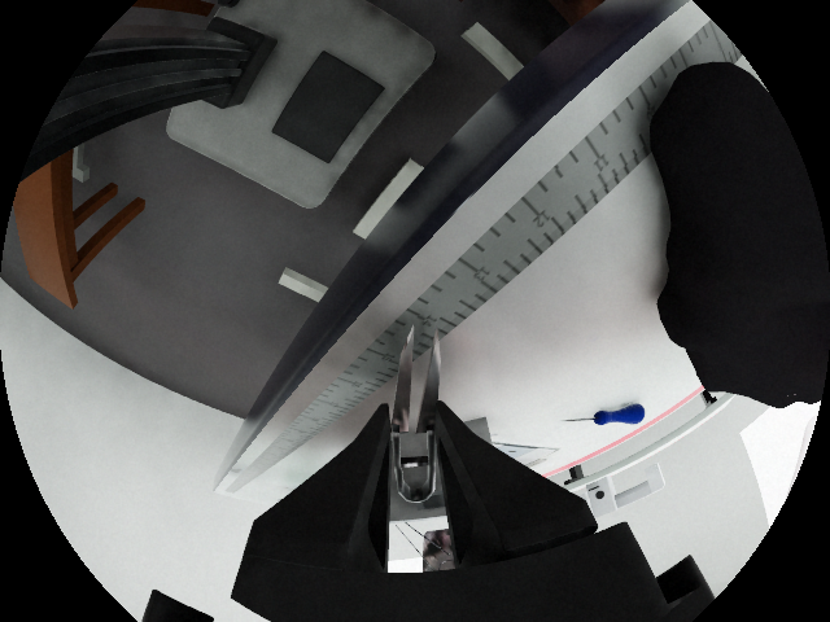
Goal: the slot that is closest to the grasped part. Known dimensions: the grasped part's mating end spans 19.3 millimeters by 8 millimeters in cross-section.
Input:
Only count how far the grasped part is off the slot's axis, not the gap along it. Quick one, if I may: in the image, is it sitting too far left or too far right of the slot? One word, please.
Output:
left
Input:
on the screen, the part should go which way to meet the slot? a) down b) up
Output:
a
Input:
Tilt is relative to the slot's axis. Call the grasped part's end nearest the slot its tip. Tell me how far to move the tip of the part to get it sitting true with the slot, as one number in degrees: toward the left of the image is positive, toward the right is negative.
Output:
-14°
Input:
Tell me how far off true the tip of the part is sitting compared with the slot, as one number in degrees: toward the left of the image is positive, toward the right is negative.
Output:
14°
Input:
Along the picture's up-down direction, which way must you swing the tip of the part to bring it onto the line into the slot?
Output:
Upward
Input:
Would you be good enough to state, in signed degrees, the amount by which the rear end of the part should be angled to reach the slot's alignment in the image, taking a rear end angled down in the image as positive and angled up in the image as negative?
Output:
+21°
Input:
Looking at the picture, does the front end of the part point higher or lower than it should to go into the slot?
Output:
lower
